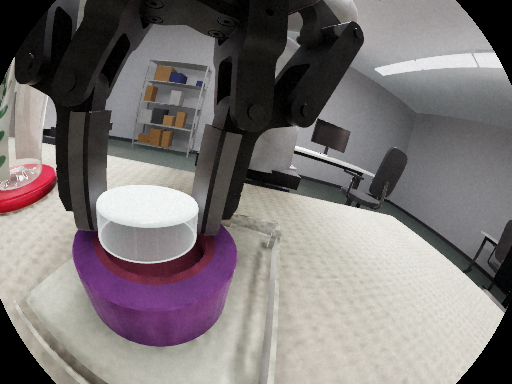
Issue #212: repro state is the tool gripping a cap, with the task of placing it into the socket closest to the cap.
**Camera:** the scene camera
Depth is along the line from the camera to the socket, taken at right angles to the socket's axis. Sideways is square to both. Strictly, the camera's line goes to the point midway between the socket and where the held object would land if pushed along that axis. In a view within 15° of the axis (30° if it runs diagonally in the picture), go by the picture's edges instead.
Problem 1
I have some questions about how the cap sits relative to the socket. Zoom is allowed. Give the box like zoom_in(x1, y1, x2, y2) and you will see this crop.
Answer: zoom_in(0, 150, 220, 370)
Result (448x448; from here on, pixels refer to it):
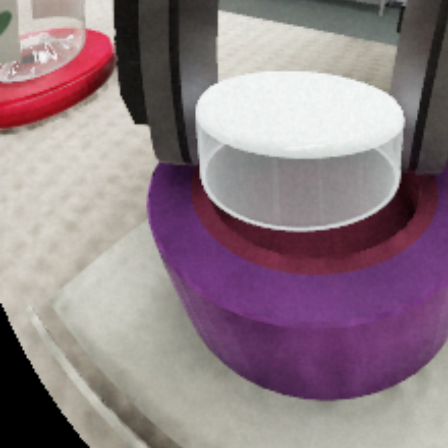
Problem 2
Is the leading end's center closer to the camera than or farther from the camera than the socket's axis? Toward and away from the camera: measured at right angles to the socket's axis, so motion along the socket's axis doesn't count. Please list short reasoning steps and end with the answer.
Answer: Leading end at (300,167), socket at (314,175)
Gap along the axis ≈ 4.2 mm
Pushed straight in, it lands at (300,186)
Its miss has a component of 11.2 px closer to the camera
Scale that way ≈ 3.18 px/mm
Offset = 11.2 / 3.18 = 3.5 mm
Final answer: closer
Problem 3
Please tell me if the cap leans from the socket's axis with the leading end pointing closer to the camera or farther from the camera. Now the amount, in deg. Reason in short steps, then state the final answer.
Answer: Leading end at (300,167)
10 mm back along its center line: (299,115)
If it were straight, that would be at (299,118)
The difference has a component of 3.2 px farther from the camera
At about 2.82 px/mm, that's 3.2 / 2.82 = 1.1 mm
Its top leans asin(1.1 / 10) = 6° that way, so its leading end points closer to the camera
Final answer: closer, 6°
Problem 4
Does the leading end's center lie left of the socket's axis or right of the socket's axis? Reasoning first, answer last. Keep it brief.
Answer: Leading end at (300,167), socket at (314,175)
Gap along the axis ≈ 4.2 mm
Pushed straight in, it lands at (300,186)
Its miss has a component of 13.6 px left
Scale that way ≈ 5.04 px/mm
Offset = 13.6 / 5.04 = 2.7 mm
Final answer: left
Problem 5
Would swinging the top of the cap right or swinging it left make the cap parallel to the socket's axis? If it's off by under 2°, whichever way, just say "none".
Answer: none
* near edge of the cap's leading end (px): (300,231)
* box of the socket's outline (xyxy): [208, 121, 420, 257]
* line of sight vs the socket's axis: 54°
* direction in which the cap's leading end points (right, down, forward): [-0.20, 0.95, 0.23]
